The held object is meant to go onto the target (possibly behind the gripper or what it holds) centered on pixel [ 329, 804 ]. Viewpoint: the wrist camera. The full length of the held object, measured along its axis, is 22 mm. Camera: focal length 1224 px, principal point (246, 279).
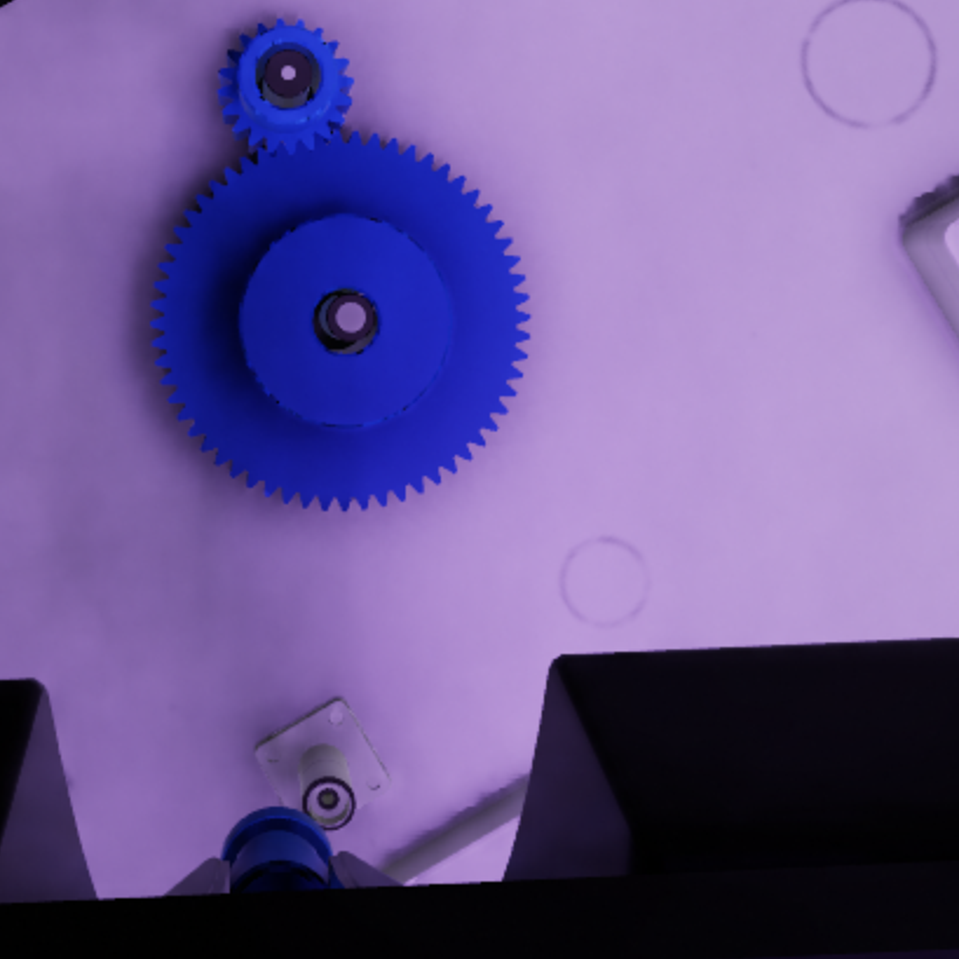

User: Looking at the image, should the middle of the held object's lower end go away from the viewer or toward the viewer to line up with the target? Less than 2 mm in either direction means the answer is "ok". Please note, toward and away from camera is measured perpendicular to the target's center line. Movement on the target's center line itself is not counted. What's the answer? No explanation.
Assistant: Away
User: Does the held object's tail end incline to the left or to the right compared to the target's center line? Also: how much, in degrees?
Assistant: 0 deg
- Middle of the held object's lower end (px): (276, 862)
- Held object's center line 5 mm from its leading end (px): (277, 880)
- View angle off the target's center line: 22 deg
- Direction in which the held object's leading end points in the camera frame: [0.00, 0.03, 1.00]
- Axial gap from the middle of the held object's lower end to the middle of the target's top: 33.4 mm
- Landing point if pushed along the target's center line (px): (271, 766)
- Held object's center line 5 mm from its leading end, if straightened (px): (277, 880)
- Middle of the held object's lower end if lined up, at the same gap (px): (346, 909)
